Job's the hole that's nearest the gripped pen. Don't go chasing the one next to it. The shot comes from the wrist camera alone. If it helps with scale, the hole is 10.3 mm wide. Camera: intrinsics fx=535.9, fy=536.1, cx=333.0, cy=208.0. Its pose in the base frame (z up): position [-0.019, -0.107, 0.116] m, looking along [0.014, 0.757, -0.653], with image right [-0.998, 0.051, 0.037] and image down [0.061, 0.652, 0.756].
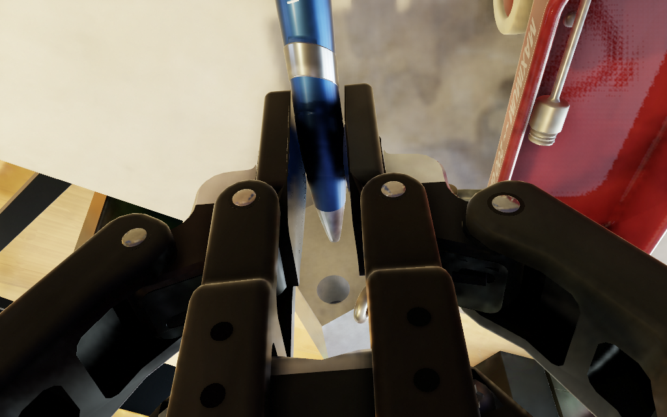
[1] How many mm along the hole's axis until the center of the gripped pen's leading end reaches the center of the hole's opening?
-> 20.1 mm

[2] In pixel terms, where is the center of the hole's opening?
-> (333, 289)

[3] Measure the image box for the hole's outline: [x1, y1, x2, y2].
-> [316, 275, 349, 303]

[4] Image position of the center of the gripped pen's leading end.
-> (334, 239)

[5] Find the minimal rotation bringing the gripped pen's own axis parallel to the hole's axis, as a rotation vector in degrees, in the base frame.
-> [-6, 0, 0]

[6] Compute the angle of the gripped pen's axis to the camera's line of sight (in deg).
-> 43

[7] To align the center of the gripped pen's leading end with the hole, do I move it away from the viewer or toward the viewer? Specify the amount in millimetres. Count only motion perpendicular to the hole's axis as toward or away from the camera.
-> 3.5 mm toward

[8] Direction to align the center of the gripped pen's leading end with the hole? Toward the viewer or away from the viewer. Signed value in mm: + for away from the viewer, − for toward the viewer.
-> -3.5

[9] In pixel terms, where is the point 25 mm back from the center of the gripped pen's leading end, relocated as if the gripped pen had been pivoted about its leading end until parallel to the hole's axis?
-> (326, 178)

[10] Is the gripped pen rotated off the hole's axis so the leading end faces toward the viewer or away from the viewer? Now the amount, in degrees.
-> 6 degrees toward

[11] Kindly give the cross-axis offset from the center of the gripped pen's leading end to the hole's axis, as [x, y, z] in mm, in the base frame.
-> [2.3, 0.1, 3.7]

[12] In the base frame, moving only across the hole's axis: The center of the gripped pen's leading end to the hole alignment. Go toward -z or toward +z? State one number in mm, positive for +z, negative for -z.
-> 3.7

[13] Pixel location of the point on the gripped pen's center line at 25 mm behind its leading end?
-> (325, 172)

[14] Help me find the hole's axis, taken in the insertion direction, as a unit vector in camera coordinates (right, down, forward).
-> [0.09, 0.65, 0.76]

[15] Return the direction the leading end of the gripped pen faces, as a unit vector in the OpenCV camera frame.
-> [0.09, 0.72, 0.69]

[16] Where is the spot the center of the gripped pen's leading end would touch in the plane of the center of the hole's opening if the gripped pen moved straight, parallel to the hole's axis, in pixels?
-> (340, 278)
